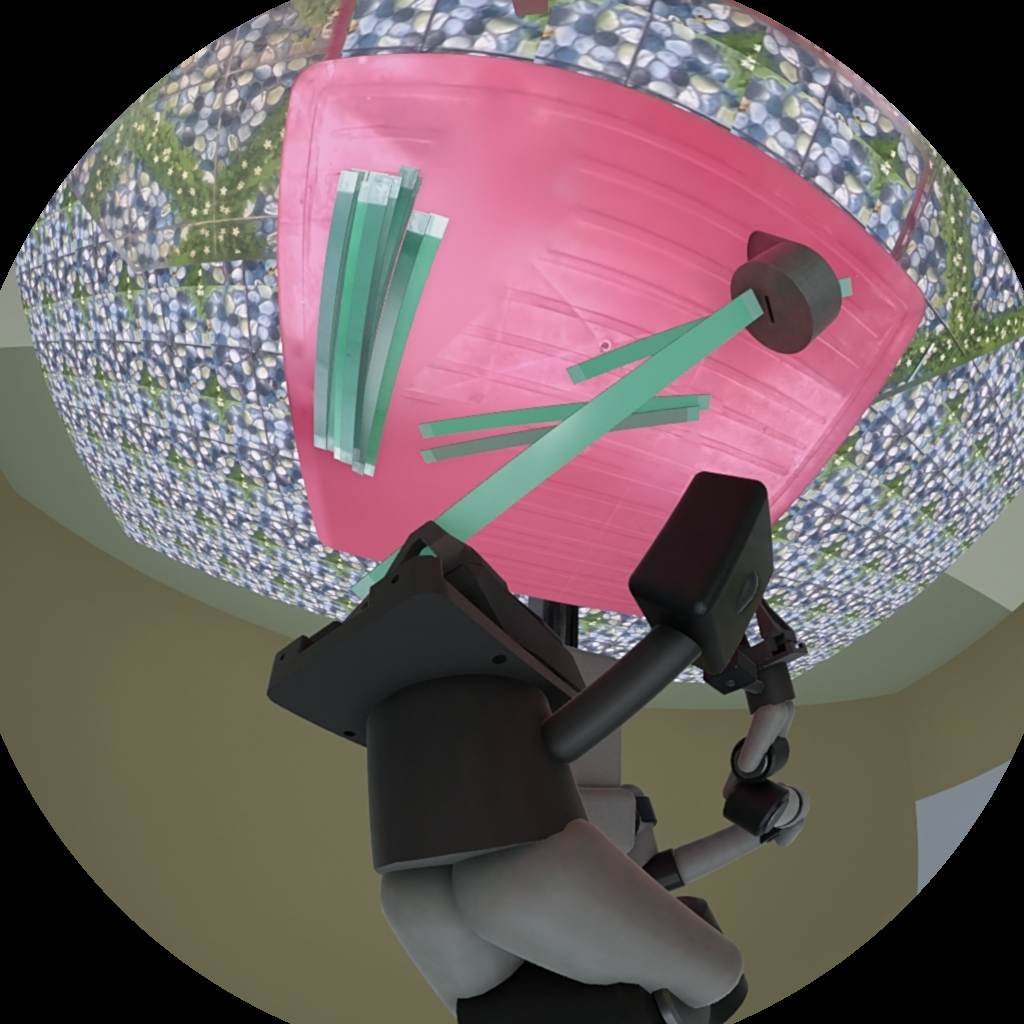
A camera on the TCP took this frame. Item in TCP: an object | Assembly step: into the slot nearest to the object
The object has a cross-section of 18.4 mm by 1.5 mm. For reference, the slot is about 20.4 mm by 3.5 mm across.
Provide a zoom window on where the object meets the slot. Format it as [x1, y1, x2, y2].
[700, 260, 800, 360]
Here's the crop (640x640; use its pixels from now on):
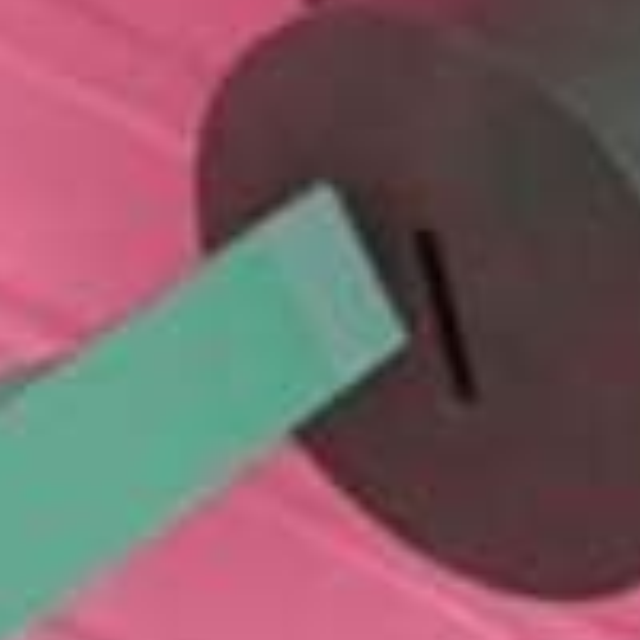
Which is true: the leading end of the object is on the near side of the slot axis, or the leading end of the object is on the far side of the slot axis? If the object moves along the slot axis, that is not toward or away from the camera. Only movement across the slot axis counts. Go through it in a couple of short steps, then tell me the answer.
Leading end at [363, 262], slot at [446, 316]
Gap along the axis ≈ 8.4 mm
Pushed straight in, it lands at [404, 233]
Its miss has a component of 16.4 px to the near side
Scale that way ≈ 6.34 px/mm
Offset = 16.4 / 6.34 = 2.6 mm
Final answer: near side
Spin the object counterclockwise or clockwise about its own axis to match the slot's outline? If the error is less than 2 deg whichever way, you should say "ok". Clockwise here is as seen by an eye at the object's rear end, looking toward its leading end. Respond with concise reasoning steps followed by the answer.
Across its leading end, its midline runs from [322, 183] to [401, 341]
Matched to the slot, that would run from [340, 182] to [384, 342]
So it's rolled about 16° counterclockwise
Final answer: clockwise
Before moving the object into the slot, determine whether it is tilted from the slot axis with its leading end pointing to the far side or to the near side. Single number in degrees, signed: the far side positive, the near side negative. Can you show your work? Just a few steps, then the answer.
Leading end at [363, 262]
50 mm back along its center line: [83, 464]
If it were straight, that would be at [78, 467]
The difference has a component of 5.4 px to the near side
At about 6.23 px/mm, that's 5.4 / 6.23 = 0.9 mm
Its rear end leans asin(0.9 / 50) = 1° that way, so its leading end points to the far side
Final answer: 1
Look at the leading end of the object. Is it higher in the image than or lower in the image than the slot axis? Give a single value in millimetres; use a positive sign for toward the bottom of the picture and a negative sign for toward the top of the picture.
-9.4
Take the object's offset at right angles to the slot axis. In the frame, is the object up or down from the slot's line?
It's up from the line in the frame.
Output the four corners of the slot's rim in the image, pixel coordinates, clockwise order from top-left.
[410, 227], [436, 230], [480, 405], [454, 400]
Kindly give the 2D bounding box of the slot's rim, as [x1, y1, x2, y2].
[410, 227, 480, 405]
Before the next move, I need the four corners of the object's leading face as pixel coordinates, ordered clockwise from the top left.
[317, 185], [327, 182], [406, 340], [396, 342]
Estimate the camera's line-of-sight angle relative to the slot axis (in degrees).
43 deg
